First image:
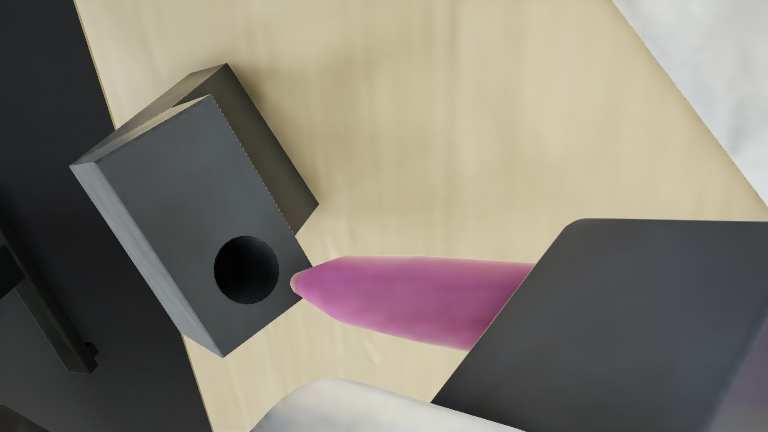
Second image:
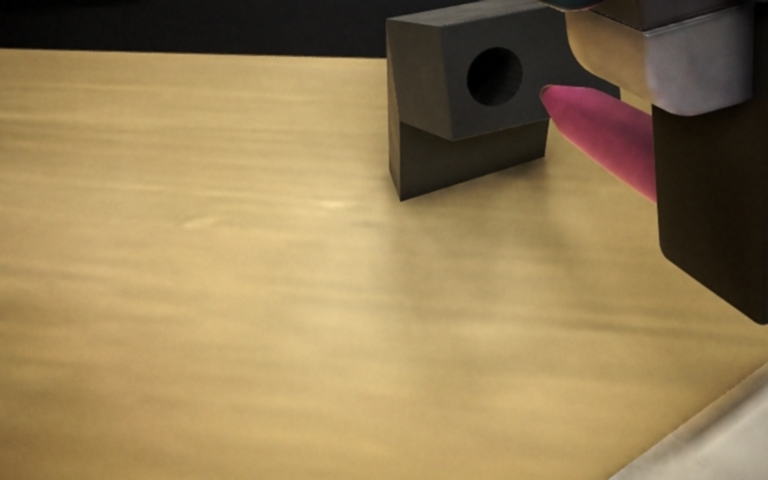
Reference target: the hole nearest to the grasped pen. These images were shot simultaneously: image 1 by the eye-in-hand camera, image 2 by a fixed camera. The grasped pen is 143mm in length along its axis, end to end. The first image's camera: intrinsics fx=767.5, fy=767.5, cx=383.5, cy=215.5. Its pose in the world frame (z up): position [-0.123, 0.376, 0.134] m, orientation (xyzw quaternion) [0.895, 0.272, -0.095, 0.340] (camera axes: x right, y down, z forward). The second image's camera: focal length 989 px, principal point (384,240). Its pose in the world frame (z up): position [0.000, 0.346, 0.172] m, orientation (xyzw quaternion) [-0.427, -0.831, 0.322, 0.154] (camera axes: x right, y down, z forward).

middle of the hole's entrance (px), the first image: (247,270)
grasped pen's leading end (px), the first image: (296,282)
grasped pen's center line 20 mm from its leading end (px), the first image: (380,293)
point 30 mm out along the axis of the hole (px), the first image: (320,289)
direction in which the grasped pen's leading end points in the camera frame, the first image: [-0.63, 0.00, 0.77]
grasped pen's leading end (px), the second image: (546,92)
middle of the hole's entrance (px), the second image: (495,76)
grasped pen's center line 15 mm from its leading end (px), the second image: (587,117)
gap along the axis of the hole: 20.2 mm
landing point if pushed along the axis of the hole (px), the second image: (493,79)
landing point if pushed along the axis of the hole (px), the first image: (250,270)
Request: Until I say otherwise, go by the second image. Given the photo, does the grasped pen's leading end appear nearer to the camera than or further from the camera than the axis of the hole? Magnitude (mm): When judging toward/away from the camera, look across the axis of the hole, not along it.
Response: 0.2 mm nearer
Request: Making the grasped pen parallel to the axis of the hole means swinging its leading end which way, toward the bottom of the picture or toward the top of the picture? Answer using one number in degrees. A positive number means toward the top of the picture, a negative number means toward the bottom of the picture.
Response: -10
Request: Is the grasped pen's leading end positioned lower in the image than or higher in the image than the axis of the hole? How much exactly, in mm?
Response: 0.6 mm lower
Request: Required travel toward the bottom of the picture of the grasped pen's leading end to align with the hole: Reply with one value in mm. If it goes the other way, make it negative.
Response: -0.6
